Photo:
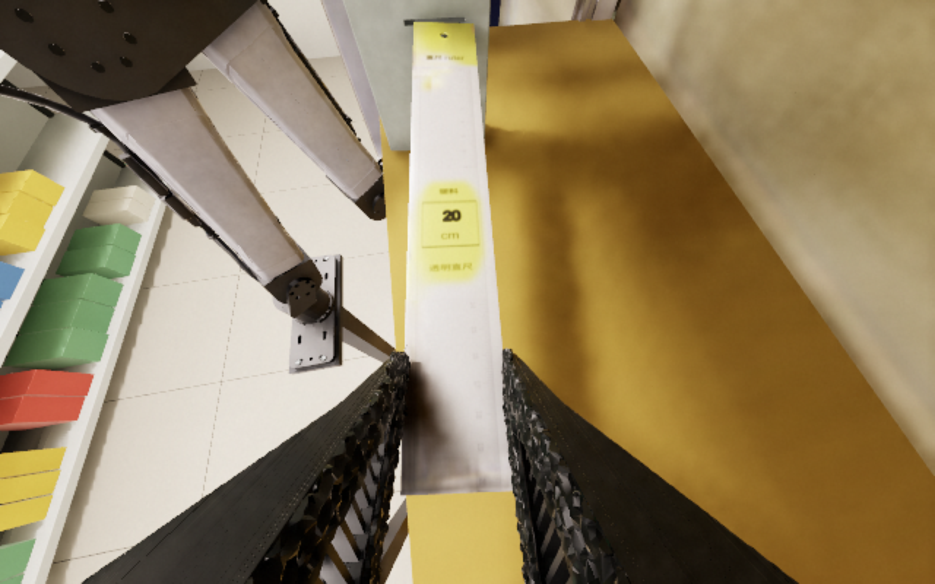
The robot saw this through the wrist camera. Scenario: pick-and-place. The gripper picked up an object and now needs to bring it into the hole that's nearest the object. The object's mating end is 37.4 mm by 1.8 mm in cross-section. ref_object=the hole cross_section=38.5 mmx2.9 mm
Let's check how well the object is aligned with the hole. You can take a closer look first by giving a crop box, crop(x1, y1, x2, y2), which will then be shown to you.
crop(370, 0, 590, 220)
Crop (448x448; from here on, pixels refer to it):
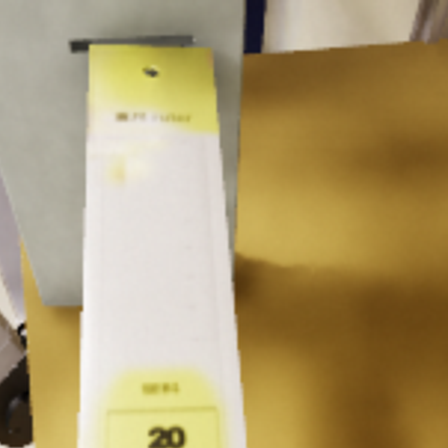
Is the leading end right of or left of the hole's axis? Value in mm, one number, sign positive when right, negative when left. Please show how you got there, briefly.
Leading end at (150, 48), hole at (131, 43)
Gap along the axis ≈ 2.7 mm
Pushed straight in, it lands at (150, 43)
Its miss has a component of 19.3 px right
Scale that way ≈ 3.26 px/mm
Offset = 19.3 / 3.26 = 5.9 mm
So: 5.9
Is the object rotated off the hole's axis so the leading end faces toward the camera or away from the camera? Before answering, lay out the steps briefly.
Leading end at (150, 48)
50 mm back along its center line: (154, 159)
If it were straight, that would be at (153, 145)
The difference has a component of 14.0 px away from the camera
At about 4.12 px/mm, that's 14.0 / 4.12 = 3.4 mm
Its rear end leans asin(3.4 / 50) = 4° that way, so its leading end points toward the camera
So: toward
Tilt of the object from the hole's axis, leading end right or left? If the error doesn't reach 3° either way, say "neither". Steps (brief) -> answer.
Leading end at (150, 48)
50 mm back along its center line: (154, 159)
If it were straight, that would be at (153, 145)
The difference has a component of 0.4 px right
At about 3.66 px/mm, that's 0.4 / 3.66 = 0.1 mm
Its rear end leans asin(0.1 / 50) = 0° that way
So: neither
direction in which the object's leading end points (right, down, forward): [-0.05, -0.94, 0.33]
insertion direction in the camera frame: [-0.05, -0.92, 0.39]
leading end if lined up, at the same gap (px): (131, 47)
